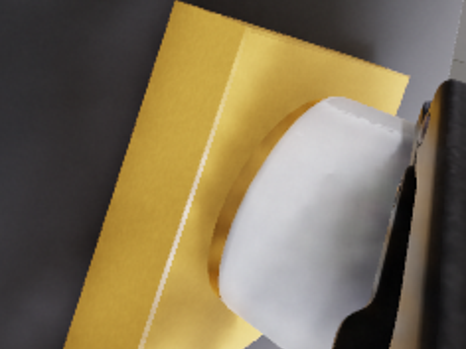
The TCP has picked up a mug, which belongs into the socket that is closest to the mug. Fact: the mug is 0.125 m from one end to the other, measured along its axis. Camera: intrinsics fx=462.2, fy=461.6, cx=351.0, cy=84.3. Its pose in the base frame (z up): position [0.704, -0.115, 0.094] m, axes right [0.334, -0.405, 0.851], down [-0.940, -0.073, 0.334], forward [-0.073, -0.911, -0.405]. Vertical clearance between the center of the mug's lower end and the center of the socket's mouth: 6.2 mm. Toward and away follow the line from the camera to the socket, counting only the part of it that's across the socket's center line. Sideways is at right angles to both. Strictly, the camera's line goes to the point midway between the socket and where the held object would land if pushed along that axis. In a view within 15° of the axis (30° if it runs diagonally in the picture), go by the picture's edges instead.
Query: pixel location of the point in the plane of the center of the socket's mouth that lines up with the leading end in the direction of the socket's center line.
(275, 186)
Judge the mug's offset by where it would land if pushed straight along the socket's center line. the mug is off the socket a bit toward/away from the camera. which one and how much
toward, 14.4 mm
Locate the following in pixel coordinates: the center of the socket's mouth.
(290, 198)
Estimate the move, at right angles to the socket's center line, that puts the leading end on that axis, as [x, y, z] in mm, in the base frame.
[-6.1, -13.0, 0.0]
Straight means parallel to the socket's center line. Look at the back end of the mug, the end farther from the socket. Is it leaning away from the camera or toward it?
Away
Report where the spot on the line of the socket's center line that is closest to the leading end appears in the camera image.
(305, 206)
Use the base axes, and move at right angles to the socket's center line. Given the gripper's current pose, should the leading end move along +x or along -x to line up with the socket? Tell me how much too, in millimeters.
6.1 mm -x
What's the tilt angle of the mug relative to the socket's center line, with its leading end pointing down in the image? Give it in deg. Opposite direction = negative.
0.0
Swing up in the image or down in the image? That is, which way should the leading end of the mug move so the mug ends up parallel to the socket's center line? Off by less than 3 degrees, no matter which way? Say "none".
none
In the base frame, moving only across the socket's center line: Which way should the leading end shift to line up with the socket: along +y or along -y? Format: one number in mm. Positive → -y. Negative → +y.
+13.0
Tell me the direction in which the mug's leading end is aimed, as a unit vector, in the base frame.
[0.05, 0.12, -0.99]
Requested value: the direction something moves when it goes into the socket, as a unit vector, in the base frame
[0.00, 0.00, -1.00]
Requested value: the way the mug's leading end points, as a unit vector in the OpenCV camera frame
[-0.88, -0.38, 0.29]
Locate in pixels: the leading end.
(291, 195)
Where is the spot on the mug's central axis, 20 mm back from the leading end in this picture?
(347, 225)
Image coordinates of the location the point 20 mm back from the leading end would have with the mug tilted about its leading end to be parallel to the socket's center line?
(345, 224)
